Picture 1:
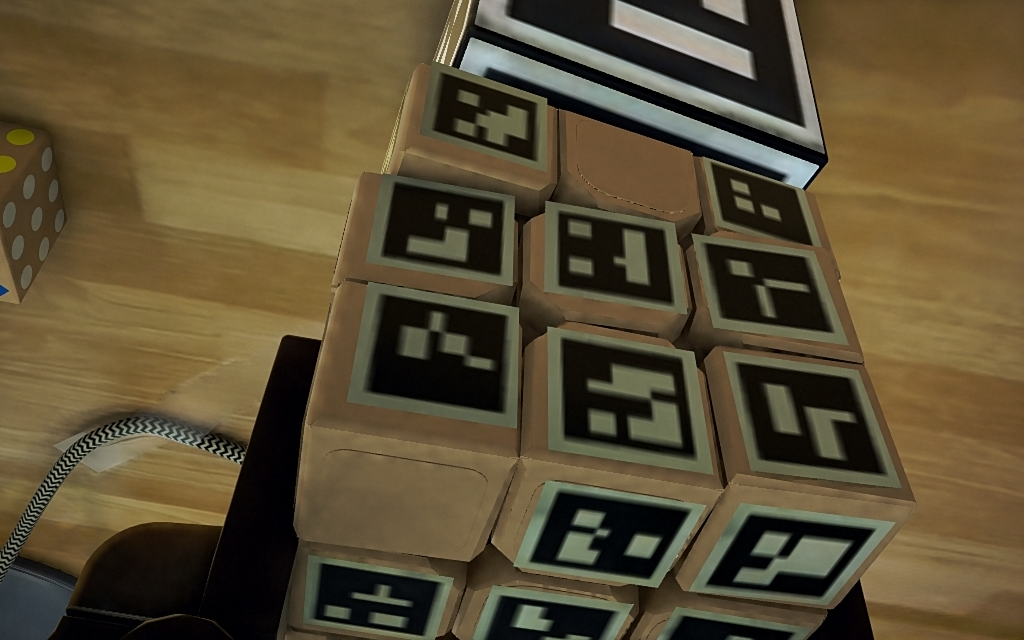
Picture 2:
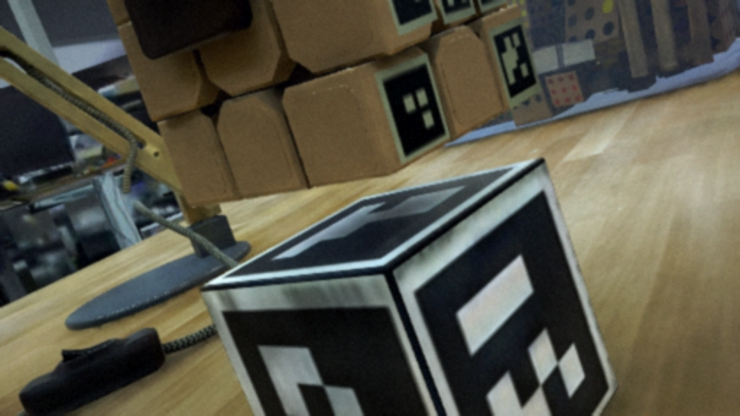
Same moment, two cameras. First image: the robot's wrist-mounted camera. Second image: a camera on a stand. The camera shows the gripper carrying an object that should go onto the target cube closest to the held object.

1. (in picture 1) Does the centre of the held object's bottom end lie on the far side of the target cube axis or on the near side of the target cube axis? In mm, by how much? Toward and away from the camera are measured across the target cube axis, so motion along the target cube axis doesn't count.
3.8 mm to the near side
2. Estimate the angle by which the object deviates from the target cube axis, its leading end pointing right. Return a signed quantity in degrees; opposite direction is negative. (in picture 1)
-2
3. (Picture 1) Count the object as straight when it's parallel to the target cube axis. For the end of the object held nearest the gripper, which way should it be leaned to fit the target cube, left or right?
left
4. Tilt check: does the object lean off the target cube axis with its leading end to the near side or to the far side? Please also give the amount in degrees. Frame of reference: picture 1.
4° to the far side
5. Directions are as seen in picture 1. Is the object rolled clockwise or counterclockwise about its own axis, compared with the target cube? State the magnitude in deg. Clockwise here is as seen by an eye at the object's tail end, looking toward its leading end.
1° counterclockwise
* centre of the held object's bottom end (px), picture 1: (553, 276)
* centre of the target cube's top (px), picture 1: (578, 231)
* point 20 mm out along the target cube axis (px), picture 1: (572, 323)
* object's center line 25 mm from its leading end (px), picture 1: (547, 403)
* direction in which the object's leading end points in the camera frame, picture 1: [0.06, -0.70, 0.71]
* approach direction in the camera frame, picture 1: [0.09, -0.74, 0.67]
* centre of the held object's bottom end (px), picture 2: (368, 150)
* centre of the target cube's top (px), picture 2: (370, 221)
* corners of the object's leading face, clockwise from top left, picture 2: (186, 210), (355, 135), (546, 92), (391, 180)
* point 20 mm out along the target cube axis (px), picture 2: (337, 133)
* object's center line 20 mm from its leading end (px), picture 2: (339, 58)
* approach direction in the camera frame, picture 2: [0.35, 0.92, 0.16]
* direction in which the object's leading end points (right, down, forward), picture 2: [0.30, 0.93, 0.22]
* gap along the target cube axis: 14.2 mm
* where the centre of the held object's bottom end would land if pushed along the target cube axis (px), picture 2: (391, 212)
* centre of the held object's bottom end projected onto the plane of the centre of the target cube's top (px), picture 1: (558, 212)
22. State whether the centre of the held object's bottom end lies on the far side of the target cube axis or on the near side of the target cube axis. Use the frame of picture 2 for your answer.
far side
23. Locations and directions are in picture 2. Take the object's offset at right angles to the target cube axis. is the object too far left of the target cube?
no
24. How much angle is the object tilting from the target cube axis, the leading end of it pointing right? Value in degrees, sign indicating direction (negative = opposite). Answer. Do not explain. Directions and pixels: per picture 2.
-3
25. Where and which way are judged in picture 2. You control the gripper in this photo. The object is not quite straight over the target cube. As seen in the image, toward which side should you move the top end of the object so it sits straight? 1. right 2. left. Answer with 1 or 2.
2
